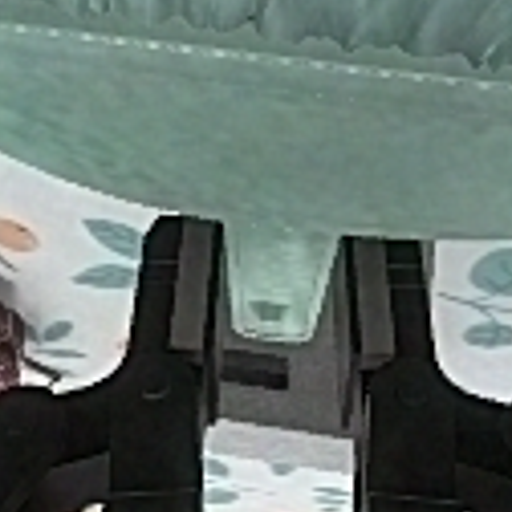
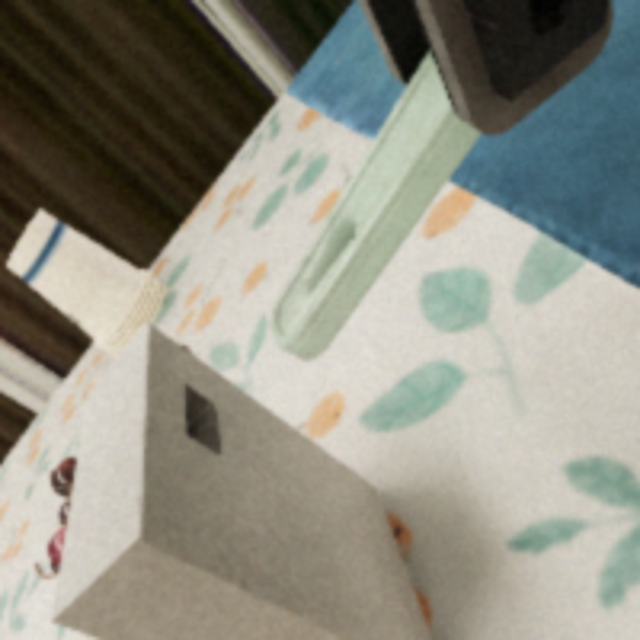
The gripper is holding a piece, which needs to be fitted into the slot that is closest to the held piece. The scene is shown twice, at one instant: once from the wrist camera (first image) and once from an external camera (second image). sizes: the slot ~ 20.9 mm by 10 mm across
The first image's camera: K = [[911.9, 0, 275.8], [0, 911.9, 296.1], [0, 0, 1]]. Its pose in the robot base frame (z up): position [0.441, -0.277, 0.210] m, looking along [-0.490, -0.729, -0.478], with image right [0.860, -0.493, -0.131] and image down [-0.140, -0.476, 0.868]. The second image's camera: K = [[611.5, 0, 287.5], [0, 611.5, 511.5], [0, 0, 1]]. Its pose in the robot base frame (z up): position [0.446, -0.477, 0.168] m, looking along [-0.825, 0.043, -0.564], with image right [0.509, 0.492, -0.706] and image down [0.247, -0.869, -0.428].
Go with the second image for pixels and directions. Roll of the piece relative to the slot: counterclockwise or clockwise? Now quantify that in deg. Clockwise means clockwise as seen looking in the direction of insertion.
counterclockwise, 2°
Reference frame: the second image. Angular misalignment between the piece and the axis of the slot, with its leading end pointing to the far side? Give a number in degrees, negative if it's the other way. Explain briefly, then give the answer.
If it were straight, the piece would be seen about 75° from end-on
It's seen about 70° from end-on
Its back end leans 75 - 70 = 5° to the near side, so its leading end points to the far side
So: 5
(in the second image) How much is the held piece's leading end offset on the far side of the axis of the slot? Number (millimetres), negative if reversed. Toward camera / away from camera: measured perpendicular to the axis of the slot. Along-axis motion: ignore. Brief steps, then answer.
The second image: leading end at (286, 344), slot at (202, 418)
The first image: leading end at (273, 325), slot at (251, 368)
Let g be the gap along the axis, d the offset away from the second image's camera, and s the offset to the right in the second image
s ≈ 1.8 mm
In the second image it looks 23.5 mm out along the axis: 0.91 g + 0.42 d = 23.5
In the first image it looks 4.1 mm across the axis (right is positive): -0.88 d + 0.47 s = 4.1
Solving: g = 27.5 mm, d = -3.7 mm
So: -3.7
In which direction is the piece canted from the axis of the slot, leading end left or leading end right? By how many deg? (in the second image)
right, 10°
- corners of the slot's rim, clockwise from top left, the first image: (216, 346), (292, 357), (287, 391), (209, 379)
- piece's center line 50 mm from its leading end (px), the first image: (286, 256)
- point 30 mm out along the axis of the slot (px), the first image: (257, 318)
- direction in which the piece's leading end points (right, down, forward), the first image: [-0.05, 0.29, 0.95]
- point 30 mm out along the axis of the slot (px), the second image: (291, 327)
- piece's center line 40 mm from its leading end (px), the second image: (410, 163)
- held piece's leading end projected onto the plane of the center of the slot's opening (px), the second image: (203, 429)
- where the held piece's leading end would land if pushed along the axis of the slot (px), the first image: (266, 371)
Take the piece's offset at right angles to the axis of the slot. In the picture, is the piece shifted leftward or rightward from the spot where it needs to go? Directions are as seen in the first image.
It's shifted rightward.
